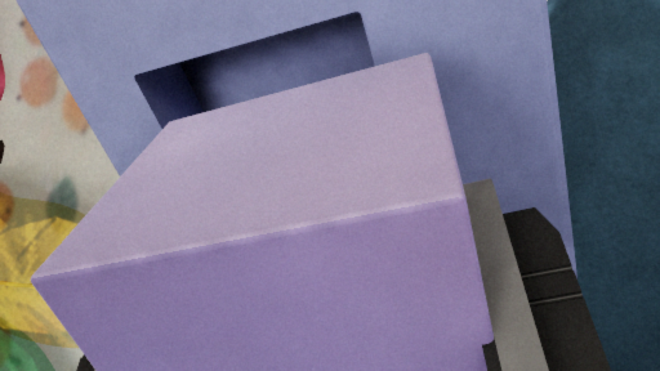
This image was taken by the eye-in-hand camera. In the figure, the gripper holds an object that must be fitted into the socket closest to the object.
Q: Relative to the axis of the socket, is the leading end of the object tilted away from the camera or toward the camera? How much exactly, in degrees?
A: 3 deg away
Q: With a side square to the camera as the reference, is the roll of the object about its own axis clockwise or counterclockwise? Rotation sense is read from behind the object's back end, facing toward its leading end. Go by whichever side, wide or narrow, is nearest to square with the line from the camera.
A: Counterclockwise
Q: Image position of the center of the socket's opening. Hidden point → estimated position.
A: x=281, y=149
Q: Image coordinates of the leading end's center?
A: x=331, y=201
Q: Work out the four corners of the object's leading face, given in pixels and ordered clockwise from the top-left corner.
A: x=168, y=120, x=429, y=50, x=478, y=273, x=258, y=312
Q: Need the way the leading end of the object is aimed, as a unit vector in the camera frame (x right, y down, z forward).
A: [0.08, -0.49, 0.87]
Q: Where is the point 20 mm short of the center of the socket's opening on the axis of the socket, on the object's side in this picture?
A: x=264, y=195
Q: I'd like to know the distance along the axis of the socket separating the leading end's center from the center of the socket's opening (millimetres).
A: 18.4
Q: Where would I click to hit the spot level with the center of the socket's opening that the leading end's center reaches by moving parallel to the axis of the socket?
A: x=339, y=157
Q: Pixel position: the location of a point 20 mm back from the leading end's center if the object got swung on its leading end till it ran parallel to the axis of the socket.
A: x=319, y=264
